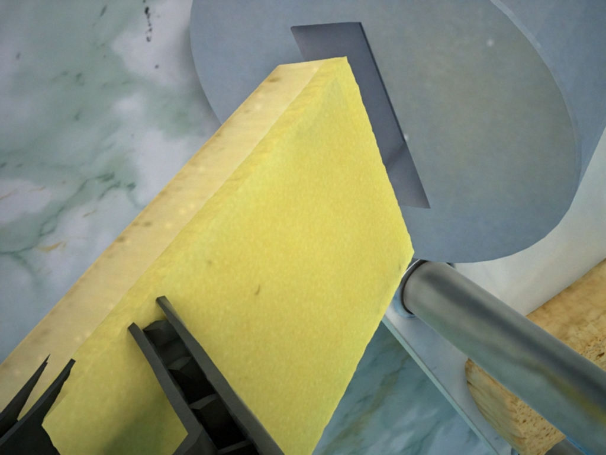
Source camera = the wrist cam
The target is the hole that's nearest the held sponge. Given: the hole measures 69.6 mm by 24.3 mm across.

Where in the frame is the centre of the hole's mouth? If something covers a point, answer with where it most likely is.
(364, 123)
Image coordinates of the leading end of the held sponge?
(352, 162)
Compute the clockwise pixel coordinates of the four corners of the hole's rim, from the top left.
(288, 25), (361, 21), (431, 209), (367, 200)
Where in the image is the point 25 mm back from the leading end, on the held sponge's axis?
(312, 219)
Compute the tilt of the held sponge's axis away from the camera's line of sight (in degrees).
46
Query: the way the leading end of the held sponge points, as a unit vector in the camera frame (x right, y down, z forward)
[0.45, -0.65, 0.60]
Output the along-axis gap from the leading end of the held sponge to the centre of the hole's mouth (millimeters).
16.4
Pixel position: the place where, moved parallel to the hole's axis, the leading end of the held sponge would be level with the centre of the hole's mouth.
(377, 125)
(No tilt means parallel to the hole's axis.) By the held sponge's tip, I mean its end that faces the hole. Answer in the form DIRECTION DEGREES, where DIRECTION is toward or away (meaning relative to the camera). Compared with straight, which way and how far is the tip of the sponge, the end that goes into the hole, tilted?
away 8
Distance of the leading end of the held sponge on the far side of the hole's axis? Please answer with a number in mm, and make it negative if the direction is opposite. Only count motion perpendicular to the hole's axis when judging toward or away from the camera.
-2.8
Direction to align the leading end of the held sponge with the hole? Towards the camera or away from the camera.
away
